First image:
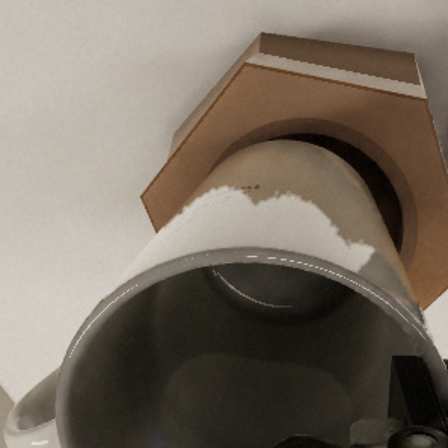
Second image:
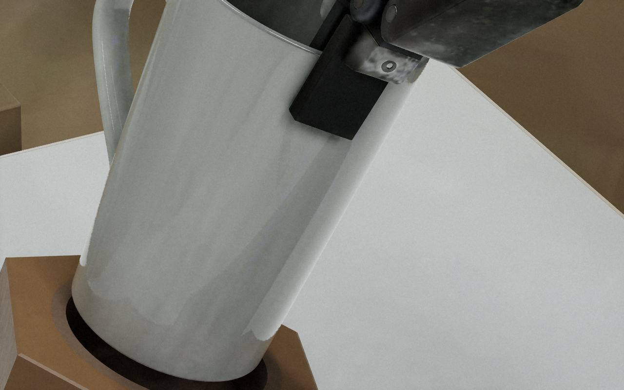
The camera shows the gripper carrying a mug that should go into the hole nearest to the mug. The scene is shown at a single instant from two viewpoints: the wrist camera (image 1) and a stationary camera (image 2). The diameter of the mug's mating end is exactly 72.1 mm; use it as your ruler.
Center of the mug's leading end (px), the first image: [285, 234]
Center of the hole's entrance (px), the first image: [305, 231]
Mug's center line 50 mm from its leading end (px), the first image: [276, 289]
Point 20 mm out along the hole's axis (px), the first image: [300, 249]
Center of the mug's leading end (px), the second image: [167, 318]
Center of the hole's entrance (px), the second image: [167, 341]
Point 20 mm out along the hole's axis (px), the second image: [188, 292]
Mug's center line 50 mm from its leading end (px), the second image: [221, 198]
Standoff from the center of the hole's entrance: 5 mm
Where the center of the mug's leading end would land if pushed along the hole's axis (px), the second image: [162, 330]
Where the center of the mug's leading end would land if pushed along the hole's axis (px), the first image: [286, 229]

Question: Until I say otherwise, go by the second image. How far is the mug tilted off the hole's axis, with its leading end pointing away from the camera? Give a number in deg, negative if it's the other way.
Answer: 3.4

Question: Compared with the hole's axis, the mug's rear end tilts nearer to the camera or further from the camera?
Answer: Nearer

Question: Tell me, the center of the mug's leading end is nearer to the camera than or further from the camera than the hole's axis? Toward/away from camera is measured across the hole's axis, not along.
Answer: Further

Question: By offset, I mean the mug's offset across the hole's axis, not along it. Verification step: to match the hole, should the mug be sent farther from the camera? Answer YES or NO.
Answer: NO

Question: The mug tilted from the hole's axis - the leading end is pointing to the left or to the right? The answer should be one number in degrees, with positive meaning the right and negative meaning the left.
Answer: -1.0

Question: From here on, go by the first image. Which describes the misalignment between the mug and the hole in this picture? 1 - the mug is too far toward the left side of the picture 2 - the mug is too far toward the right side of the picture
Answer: 1

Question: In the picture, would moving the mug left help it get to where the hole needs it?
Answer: No
